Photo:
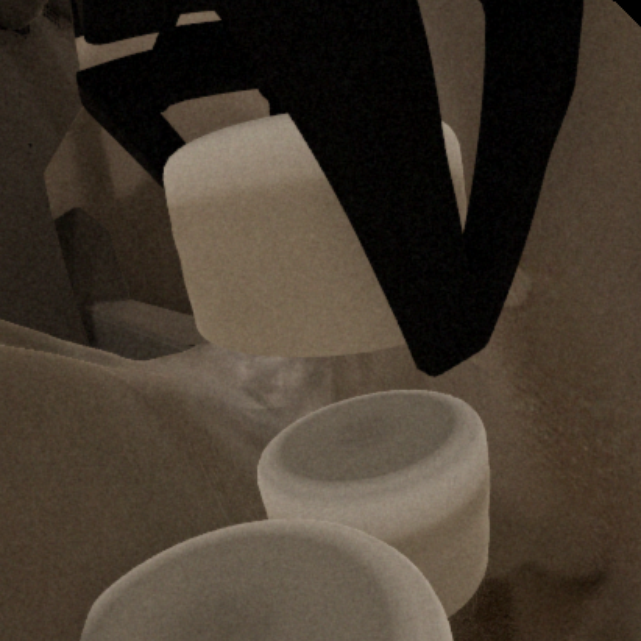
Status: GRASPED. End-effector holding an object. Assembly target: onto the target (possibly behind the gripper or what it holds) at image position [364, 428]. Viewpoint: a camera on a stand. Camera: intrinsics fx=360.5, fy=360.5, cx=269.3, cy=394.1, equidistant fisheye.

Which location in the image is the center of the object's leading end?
x=329, y=293

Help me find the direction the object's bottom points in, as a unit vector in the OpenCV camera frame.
[0.17, 0.83, 0.54]

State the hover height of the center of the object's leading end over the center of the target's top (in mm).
30.1 mm

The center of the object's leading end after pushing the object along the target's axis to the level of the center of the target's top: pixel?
x=364, y=429

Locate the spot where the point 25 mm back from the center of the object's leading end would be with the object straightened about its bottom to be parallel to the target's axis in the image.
x=292, y=178

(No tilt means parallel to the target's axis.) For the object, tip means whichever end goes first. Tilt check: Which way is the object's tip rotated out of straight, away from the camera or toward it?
The tip is rotated 17° away from the camera.

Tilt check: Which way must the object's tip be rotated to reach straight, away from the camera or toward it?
The tip must be rotated 17° toward the camera.

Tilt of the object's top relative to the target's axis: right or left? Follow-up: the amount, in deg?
right, 9°

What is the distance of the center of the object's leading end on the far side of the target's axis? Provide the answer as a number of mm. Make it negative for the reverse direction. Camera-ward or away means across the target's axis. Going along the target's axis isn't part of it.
-0.8
